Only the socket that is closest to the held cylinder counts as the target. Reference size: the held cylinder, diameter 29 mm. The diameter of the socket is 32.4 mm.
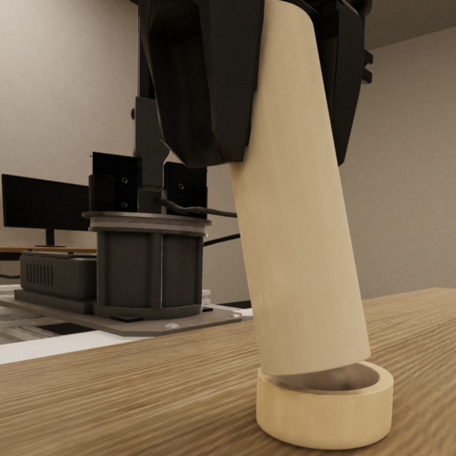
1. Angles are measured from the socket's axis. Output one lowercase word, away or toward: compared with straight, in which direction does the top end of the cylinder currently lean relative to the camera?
away

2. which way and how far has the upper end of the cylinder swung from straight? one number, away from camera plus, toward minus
+7.9°

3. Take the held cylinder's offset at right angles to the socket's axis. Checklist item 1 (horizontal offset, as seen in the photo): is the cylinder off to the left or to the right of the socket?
Left

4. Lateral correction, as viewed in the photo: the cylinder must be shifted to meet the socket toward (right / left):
Right

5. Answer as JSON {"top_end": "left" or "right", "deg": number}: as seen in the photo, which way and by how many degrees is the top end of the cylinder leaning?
{"top_end": "left", "deg": 11.8}

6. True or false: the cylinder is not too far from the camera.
True

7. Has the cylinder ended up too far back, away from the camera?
No

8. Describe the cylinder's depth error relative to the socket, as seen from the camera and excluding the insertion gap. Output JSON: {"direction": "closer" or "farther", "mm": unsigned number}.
{"direction": "closer", "mm": 15.0}
